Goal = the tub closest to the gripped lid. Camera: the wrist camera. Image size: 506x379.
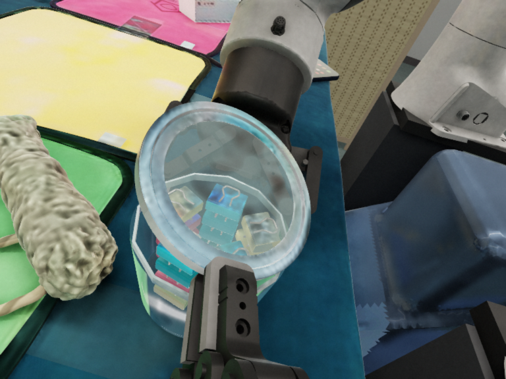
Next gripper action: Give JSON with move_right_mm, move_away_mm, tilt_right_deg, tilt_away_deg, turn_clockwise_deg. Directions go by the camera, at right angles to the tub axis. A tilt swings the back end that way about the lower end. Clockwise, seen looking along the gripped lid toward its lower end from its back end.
{"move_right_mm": -2.5, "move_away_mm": -5.0, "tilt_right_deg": -20, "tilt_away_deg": 11, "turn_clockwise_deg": 0}
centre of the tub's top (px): (215, 226)
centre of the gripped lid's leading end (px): (231, 187)
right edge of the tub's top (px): (290, 246)
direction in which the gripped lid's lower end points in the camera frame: [-0.54, 0.41, 0.73]
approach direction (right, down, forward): [-0.25, 0.69, 0.68]
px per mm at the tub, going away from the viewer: 1.3
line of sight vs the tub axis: 38°
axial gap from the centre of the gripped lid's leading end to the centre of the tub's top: 30.9 mm
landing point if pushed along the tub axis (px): (221, 221)
